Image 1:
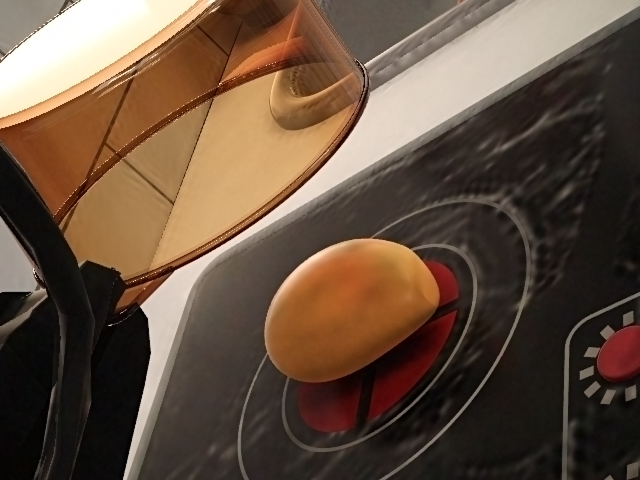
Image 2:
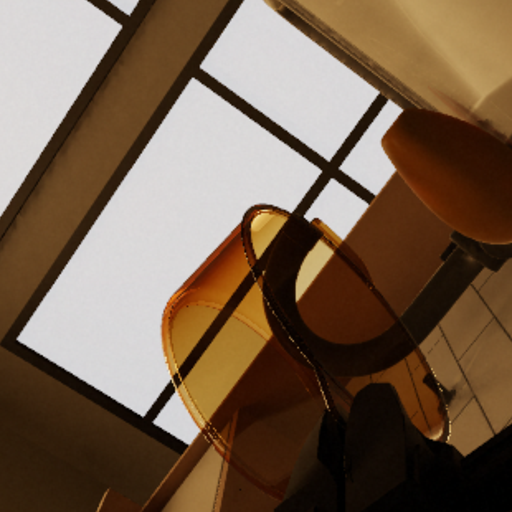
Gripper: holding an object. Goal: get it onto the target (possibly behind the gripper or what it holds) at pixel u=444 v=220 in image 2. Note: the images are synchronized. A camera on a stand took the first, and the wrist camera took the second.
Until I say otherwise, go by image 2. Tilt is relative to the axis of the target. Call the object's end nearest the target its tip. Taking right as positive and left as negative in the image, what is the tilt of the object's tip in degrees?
12.7°

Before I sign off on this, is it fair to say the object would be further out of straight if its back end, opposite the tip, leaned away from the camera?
Yes

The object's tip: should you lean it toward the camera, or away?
away

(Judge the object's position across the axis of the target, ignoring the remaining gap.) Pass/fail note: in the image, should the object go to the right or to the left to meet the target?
To the right

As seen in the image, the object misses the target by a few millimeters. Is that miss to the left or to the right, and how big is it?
To the left, 3.3 mm
